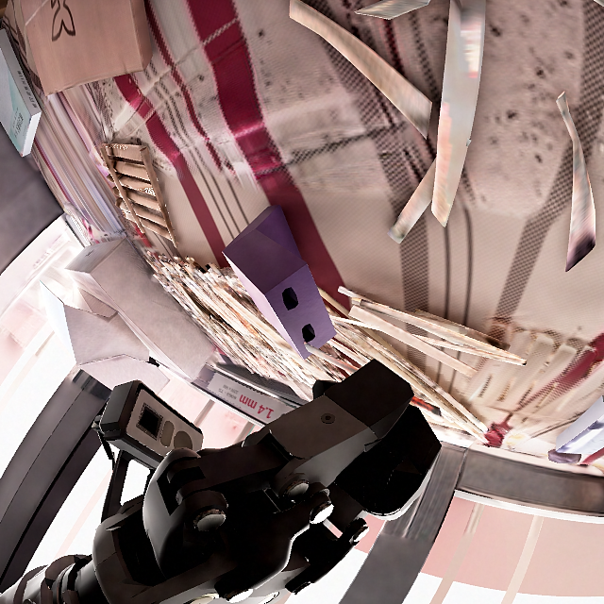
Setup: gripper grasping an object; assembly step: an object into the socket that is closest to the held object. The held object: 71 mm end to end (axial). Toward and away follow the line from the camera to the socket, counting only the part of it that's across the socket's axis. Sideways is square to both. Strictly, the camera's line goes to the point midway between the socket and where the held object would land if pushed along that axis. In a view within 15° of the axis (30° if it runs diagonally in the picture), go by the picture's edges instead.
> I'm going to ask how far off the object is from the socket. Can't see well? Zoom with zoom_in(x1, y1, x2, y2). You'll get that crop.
zoom_in(290, 290, 390, 390)
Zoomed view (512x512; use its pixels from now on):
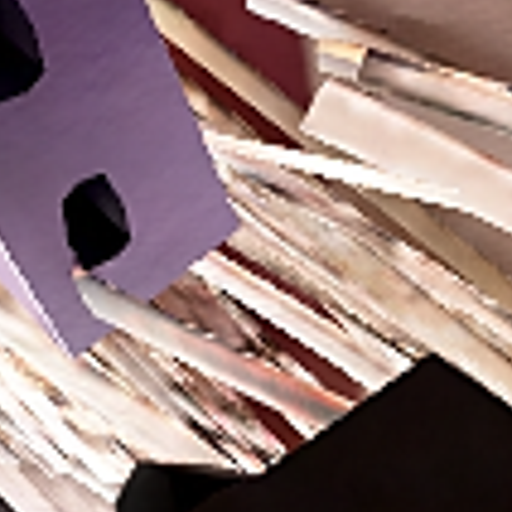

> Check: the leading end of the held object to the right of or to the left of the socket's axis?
left

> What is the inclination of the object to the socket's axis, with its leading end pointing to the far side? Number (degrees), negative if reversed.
5

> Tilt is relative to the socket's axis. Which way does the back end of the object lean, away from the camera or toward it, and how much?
Toward the camera, 5 degrees.

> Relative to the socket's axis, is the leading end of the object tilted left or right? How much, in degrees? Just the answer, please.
14° left

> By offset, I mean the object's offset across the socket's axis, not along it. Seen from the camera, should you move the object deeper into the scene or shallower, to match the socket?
Shallower
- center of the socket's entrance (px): (95, 222)
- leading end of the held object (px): (86, 291)
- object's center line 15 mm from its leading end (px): (197, 348)
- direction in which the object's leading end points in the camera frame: [-0.64, -0.23, 0.74]

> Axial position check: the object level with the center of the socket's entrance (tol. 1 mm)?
yes
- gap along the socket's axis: 0.8 mm
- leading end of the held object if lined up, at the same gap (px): (100, 227)
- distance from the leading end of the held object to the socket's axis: 7.4 mm
